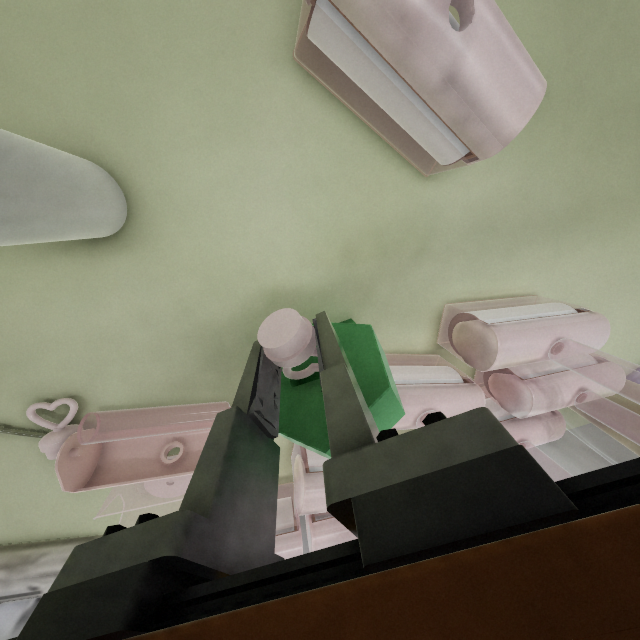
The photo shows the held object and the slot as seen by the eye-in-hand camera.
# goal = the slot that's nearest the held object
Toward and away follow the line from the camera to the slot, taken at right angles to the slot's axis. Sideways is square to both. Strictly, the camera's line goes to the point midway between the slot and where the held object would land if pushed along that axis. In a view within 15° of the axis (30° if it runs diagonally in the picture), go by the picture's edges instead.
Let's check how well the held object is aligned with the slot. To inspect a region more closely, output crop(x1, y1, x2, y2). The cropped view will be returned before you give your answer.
crop(250, 290, 390, 430)
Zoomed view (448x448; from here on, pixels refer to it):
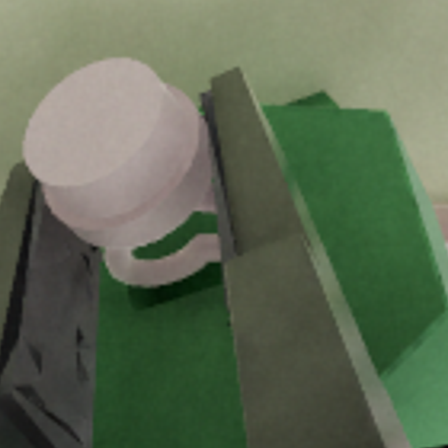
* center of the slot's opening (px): (218, 262)
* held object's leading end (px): (216, 262)
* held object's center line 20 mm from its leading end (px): (161, 199)
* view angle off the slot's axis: 40 deg
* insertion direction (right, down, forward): [0.43, 0.63, 0.65]
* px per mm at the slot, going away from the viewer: 4.8
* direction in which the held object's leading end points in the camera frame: [0.37, 0.59, 0.71]
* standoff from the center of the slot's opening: 2.6 mm
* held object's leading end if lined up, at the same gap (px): (211, 254)
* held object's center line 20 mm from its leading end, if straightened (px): (153, 193)
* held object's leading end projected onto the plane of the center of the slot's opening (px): (223, 270)
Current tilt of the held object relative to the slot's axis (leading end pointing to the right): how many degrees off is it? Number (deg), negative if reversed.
-1
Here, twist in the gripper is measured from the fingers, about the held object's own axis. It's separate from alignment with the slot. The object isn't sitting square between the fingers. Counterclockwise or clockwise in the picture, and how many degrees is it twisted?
Clockwise, 6°
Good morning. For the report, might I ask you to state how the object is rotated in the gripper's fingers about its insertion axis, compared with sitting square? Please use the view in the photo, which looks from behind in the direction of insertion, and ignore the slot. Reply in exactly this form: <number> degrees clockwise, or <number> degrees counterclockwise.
6 degrees clockwise
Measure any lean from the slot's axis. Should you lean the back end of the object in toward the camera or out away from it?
away
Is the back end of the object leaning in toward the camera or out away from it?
toward
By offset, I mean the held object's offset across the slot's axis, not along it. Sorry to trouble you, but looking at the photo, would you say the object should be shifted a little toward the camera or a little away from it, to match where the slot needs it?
away
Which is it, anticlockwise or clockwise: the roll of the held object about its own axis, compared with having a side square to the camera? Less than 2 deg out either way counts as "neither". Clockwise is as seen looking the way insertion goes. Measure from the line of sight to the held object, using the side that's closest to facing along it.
clockwise
